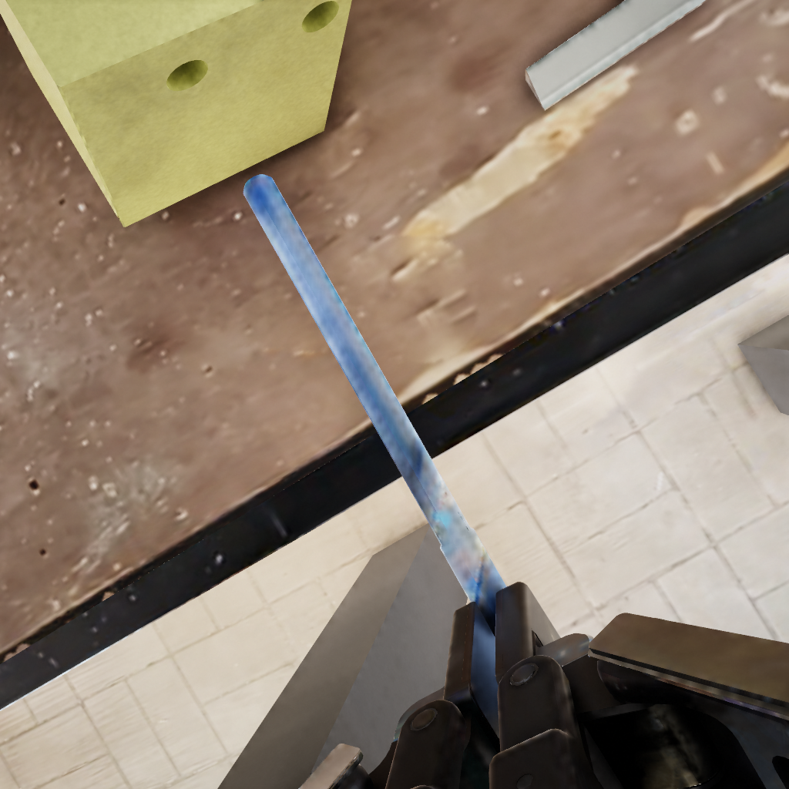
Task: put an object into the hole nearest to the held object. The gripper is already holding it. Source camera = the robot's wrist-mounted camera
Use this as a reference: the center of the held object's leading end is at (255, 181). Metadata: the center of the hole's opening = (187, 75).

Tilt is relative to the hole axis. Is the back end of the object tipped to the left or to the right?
left
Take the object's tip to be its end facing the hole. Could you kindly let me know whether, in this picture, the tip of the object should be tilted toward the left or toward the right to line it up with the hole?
The tip should be tilted toward the left.
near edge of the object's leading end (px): (251, 175)
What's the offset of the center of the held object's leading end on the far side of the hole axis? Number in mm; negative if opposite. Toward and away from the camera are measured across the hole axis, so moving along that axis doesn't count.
-3
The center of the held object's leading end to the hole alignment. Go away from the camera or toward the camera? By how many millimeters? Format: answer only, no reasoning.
away, 3 mm
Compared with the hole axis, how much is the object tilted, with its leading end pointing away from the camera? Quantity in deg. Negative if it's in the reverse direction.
3
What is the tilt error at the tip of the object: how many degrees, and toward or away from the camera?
3° away from the camera
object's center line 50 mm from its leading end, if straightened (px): (361, 358)
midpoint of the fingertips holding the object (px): (510, 629)
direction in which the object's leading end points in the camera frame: [-0.49, -0.87, 0.06]
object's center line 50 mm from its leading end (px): (356, 360)
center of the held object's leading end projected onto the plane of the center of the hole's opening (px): (186, 67)
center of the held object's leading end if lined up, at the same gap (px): (254, 187)
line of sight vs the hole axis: 62°
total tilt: 4°
